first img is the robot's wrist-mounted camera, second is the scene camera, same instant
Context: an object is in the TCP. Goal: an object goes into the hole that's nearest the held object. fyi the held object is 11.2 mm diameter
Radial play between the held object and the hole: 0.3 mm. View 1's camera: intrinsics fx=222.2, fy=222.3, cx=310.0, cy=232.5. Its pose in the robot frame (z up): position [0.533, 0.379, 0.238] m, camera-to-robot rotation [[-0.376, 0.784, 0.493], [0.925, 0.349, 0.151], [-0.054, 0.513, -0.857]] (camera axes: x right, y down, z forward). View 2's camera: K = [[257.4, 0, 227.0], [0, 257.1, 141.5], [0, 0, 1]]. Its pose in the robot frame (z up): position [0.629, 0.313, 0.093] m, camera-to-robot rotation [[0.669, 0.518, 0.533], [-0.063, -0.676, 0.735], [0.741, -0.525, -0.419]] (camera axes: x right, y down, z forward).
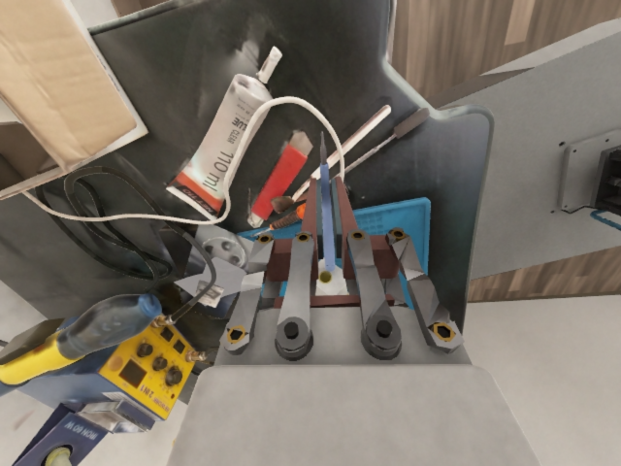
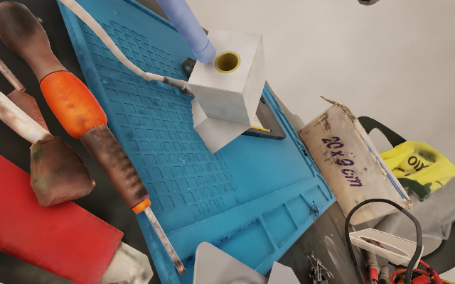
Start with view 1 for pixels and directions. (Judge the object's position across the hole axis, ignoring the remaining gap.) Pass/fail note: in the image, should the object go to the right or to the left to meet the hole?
To the left
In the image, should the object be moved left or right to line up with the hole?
Left
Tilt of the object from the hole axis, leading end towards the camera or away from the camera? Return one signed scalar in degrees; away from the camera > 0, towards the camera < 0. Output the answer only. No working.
-8.1
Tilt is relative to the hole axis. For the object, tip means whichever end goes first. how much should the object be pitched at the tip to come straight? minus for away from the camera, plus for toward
-8.1°
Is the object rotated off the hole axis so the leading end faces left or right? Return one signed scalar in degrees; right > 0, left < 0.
-1.4
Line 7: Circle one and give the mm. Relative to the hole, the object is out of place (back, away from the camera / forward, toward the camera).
Back, away from the camera, 8 mm
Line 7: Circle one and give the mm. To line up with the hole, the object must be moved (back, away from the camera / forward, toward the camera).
Forward, toward the camera, 8 mm
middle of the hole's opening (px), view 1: (325, 277)
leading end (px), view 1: (330, 267)
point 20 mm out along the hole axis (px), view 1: (324, 269)
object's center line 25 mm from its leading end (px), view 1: (329, 253)
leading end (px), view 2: (207, 56)
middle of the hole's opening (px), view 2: (227, 62)
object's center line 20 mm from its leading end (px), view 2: (191, 30)
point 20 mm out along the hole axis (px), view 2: (219, 35)
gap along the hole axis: 4 mm
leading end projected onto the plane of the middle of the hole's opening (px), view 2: (209, 61)
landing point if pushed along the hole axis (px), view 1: (330, 269)
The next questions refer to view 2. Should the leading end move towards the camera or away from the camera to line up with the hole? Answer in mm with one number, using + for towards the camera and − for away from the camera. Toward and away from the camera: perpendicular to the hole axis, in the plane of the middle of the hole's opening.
5
